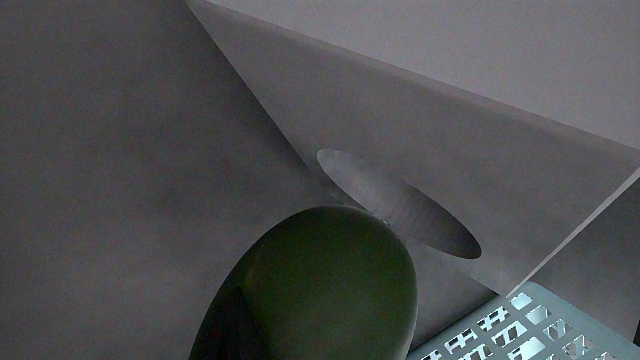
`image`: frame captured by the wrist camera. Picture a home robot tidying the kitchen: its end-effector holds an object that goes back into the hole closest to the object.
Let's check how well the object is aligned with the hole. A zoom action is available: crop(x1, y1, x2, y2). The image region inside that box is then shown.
crop(250, 30, 570, 350)
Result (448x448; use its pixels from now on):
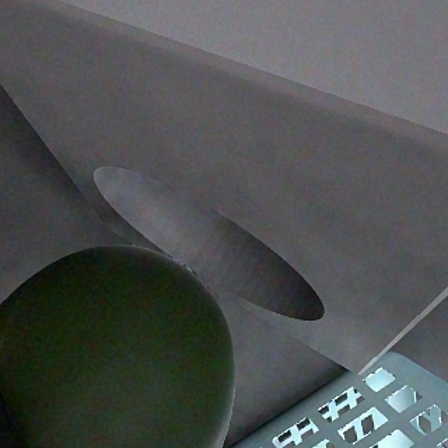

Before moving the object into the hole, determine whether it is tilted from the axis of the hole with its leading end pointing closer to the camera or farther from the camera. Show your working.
Leading end at [179, 264]
50 mm back along its center line: [67, 433]
If it were straight, that would be at [65, 437]
The difference has a component of 3.7 px farther from the camera
At about 0.81 px/mm, that's 3.7 / 0.81 = 4.6 mm
Its tail end leans asin(4.6 / 50) = 5° that way, so its leading end points closer to the camera
Final answer: closer

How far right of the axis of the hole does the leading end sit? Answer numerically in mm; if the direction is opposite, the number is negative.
-1.6

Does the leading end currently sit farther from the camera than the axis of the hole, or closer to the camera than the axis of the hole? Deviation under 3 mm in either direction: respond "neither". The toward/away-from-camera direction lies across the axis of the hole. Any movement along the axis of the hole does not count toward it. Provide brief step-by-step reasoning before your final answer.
Leading end at [179, 264], hole at [199, 246]
Gap along the axis ≈ 4.9 mm
Pushed straight in, it lands at [190, 248]
Its miss has a component of 6.7 px farther from the camera
Scale that way ≈ 0.9 px/mm
Offset = 6.7 / 0.9 = 7.4 mm
Final answer: farther

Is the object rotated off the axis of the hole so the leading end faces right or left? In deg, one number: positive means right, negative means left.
0
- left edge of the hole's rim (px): [93, 178]
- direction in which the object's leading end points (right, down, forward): [0.56, -0.82, 0.09]
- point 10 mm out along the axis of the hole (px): [176, 280]
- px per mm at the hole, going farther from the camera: 1.0
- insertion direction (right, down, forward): [0.57, -0.80, 0.18]
